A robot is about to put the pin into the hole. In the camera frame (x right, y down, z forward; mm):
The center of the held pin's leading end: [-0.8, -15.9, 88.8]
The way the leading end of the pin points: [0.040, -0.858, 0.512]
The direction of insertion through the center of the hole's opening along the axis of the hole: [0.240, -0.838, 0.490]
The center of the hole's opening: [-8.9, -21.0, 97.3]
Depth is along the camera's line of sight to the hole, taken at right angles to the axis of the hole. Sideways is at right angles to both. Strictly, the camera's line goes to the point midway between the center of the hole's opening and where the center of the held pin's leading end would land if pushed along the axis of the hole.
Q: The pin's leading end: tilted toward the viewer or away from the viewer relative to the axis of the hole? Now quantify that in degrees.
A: 4° away

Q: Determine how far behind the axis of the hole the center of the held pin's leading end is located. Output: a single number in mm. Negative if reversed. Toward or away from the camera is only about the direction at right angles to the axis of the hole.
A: -7.2

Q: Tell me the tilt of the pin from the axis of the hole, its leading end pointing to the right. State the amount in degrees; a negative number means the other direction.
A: -11

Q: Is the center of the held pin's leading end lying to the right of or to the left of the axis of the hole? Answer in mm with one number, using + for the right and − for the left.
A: 8.3
